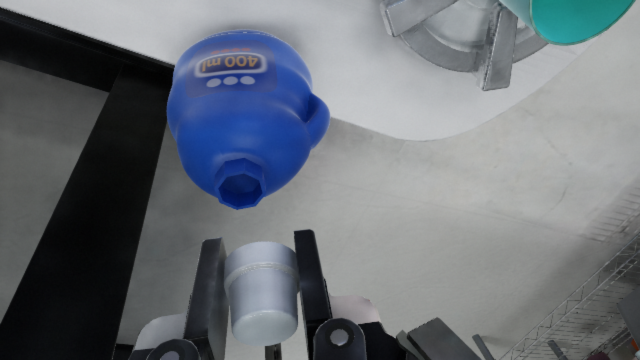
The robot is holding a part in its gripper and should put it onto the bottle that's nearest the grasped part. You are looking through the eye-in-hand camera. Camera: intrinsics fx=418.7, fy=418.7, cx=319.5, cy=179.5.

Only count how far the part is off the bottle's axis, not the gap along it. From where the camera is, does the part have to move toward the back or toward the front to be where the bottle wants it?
front
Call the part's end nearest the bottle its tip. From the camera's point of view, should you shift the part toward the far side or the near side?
The near side
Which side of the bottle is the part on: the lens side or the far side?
the far side
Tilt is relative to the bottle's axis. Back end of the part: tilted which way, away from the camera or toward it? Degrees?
Away from the camera, 2°
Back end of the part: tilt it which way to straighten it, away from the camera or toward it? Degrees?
Toward the camera, 2°
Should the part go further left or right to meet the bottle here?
left
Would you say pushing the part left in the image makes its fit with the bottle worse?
No
